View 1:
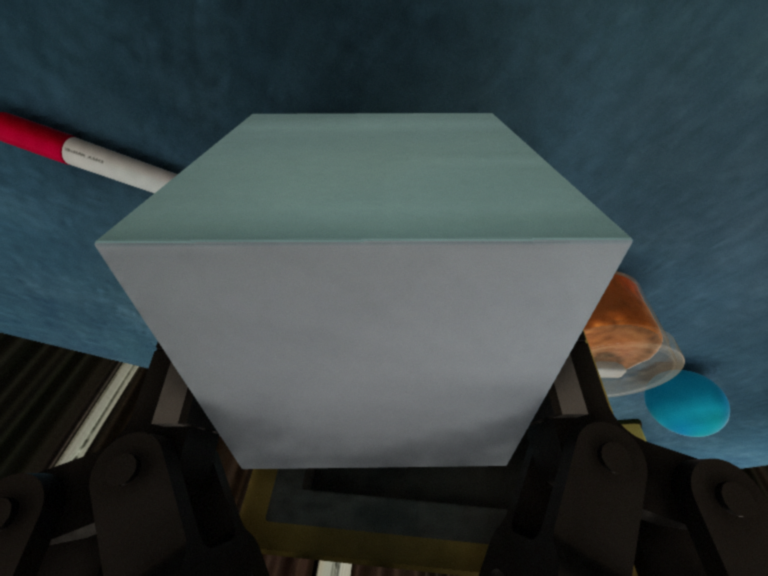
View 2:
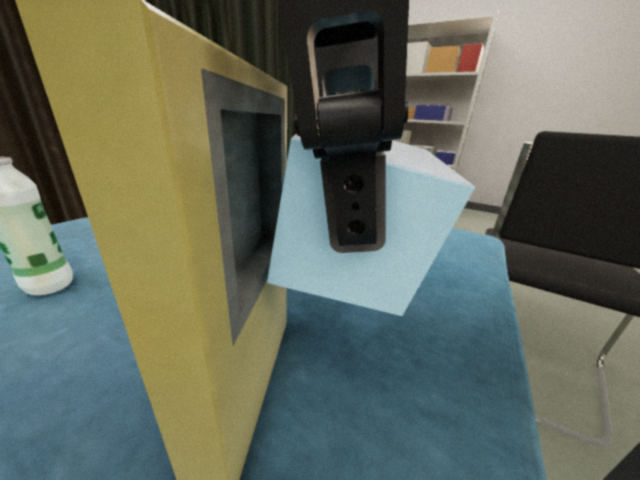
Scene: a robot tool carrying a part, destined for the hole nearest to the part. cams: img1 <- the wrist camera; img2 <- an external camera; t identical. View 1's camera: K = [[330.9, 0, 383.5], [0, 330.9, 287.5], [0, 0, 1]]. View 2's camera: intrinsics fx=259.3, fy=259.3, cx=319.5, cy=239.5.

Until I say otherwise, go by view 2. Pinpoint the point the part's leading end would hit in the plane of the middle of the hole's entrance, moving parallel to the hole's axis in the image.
[273, 192]
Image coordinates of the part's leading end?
[292, 193]
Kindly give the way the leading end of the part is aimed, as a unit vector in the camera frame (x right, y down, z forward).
[-0.97, -0.25, -0.03]
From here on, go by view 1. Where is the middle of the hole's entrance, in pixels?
[428, 380]
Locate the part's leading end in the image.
[375, 361]
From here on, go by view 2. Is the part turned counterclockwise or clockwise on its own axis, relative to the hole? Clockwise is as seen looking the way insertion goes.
counterclockwise
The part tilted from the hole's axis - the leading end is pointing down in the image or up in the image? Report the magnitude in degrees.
up, 9.7 deg
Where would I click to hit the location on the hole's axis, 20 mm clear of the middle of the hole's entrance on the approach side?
[305, 203]
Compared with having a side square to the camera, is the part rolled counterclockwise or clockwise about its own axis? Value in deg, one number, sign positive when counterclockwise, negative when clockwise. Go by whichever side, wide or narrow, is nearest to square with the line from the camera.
22.1
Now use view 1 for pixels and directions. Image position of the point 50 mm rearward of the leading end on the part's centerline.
[372, 234]
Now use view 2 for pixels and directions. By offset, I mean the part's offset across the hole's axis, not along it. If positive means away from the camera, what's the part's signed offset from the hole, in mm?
+19 mm
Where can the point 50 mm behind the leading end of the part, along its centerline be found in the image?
[381, 216]
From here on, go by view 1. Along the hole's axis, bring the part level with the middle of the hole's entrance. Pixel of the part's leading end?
[376, 374]
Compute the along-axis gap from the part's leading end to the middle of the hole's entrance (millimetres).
10 mm
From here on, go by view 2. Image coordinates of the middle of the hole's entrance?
[263, 200]
